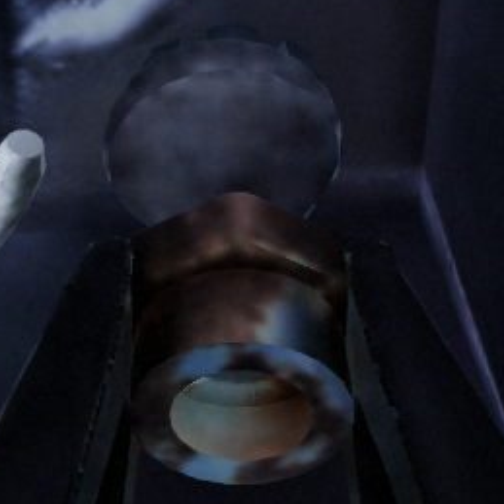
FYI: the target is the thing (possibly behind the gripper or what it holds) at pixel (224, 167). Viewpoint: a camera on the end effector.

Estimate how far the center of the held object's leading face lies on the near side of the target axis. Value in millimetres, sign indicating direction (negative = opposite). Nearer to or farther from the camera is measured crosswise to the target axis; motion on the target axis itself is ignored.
-2
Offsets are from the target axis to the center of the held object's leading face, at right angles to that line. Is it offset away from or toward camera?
Away
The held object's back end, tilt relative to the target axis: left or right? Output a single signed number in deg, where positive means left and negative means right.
4
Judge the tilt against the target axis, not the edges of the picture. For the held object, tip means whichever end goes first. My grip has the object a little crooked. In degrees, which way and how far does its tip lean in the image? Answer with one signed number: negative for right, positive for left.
-4°
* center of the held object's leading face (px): [236, 277]
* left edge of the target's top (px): [107, 181]
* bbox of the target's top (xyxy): [108, 74, 337, 248]
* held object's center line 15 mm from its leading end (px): [241, 407]
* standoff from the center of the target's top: 15 mm
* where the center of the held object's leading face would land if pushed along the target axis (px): [225, 178]
